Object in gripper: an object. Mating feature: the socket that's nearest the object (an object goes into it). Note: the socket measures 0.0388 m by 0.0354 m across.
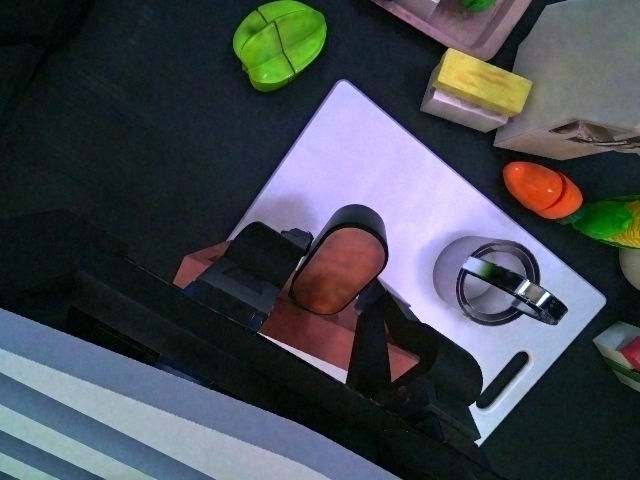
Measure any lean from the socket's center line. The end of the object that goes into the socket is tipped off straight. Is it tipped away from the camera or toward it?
away
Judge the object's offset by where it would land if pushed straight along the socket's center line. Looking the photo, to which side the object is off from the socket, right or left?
Left
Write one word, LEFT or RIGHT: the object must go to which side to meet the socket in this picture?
RIGHT
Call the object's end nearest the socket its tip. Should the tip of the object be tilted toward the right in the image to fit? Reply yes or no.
yes
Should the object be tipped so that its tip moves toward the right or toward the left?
Its tip should move toward the right.
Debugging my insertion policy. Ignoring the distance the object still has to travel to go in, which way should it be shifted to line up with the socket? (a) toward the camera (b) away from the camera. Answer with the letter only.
b
